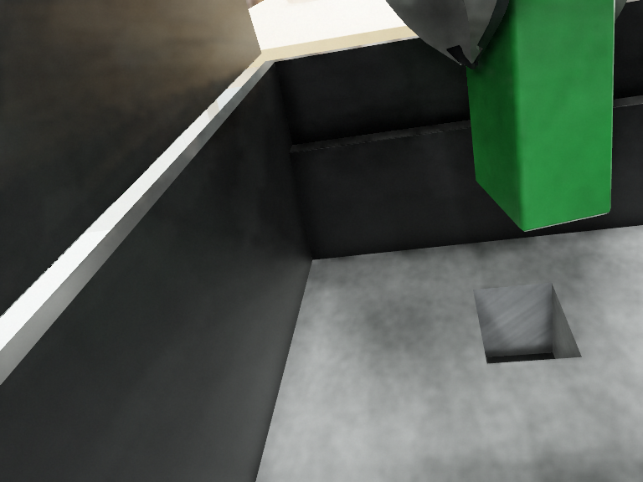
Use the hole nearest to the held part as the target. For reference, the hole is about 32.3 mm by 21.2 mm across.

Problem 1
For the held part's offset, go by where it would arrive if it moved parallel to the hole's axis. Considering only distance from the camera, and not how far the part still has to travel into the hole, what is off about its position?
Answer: It is too close to the camera
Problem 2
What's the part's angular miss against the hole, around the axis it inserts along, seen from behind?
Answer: 12 degrees counterclockwise
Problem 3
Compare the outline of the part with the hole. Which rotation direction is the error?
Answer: Counterclockwise
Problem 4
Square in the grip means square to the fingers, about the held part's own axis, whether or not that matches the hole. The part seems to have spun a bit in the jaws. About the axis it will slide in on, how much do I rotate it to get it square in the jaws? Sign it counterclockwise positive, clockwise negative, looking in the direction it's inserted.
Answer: -2°
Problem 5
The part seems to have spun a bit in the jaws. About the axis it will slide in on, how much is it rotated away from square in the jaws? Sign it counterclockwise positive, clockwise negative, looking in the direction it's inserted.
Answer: 2°
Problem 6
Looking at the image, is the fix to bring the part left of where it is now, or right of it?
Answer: The fix is to bring it left.
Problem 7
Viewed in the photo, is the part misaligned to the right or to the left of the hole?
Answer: Right
